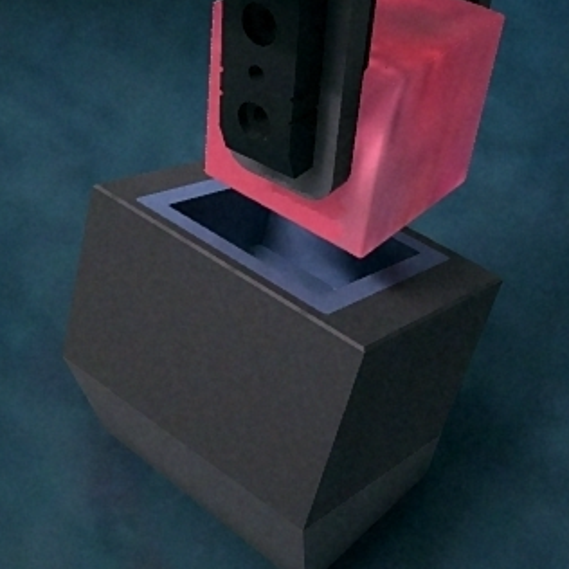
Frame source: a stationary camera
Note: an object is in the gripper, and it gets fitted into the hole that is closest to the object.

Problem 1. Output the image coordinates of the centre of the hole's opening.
[297, 229]

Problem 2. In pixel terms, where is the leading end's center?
[336, 177]

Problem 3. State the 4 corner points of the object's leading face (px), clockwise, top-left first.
[203, 173], [315, 108], [465, 181], [360, 260]

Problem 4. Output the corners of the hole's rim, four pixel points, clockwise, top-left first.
[166, 204], [278, 175], [421, 252], [319, 296]

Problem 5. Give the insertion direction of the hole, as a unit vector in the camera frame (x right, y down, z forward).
[-0.24, 0.84, 0.49]

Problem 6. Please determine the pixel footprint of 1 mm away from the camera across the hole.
2.1

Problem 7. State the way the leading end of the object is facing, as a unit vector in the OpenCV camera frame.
[-0.08, 0.74, 0.66]

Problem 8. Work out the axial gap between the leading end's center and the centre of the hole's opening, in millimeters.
13.4 mm

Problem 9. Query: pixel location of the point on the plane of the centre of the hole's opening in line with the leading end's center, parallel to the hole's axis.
[317, 240]

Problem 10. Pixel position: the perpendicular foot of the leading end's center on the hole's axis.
[315, 167]

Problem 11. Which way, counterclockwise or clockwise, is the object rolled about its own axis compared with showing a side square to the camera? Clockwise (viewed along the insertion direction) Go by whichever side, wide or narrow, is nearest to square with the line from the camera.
clockwise

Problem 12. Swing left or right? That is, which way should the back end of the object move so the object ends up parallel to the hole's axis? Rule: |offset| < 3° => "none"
right

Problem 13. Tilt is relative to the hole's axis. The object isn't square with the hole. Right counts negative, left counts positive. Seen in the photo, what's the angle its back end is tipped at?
7°

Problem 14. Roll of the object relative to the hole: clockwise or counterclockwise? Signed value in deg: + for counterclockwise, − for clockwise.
1

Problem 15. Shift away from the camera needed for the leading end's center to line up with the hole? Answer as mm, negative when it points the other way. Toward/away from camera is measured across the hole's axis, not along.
2.2

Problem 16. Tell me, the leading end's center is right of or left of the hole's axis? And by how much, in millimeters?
right, 4.4 mm

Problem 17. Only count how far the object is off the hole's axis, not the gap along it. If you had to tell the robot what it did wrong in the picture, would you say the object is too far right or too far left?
I'd say it's too far right.

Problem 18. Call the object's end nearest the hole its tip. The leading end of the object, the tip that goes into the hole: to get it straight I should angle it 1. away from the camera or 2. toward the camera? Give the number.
2

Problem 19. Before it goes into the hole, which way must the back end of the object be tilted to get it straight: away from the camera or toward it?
The back end must be tilted 13° away from the camera.

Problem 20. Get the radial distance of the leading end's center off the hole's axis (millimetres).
4.9 mm
